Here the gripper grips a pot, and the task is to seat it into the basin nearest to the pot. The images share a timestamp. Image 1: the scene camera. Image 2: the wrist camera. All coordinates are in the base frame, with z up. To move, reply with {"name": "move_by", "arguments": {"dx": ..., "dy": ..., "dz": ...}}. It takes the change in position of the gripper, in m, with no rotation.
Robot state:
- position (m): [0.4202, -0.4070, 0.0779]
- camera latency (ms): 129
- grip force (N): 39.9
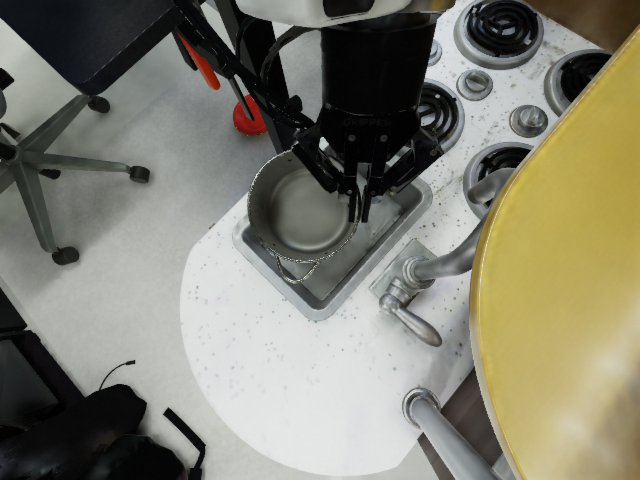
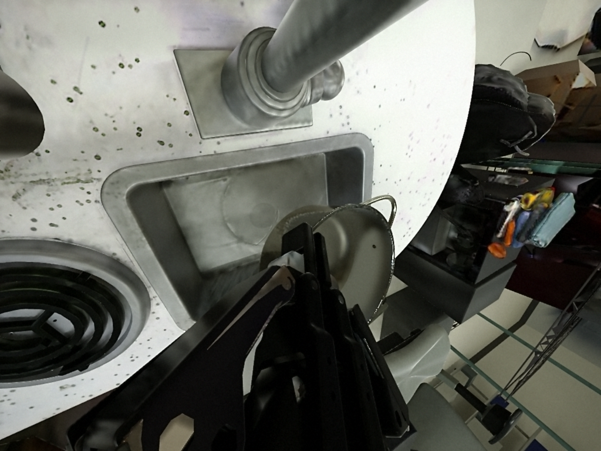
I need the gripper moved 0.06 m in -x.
{"name": "move_by", "arguments": {"dx": -0.0600, "dy": 0.0000, "dz": 0.0000}}
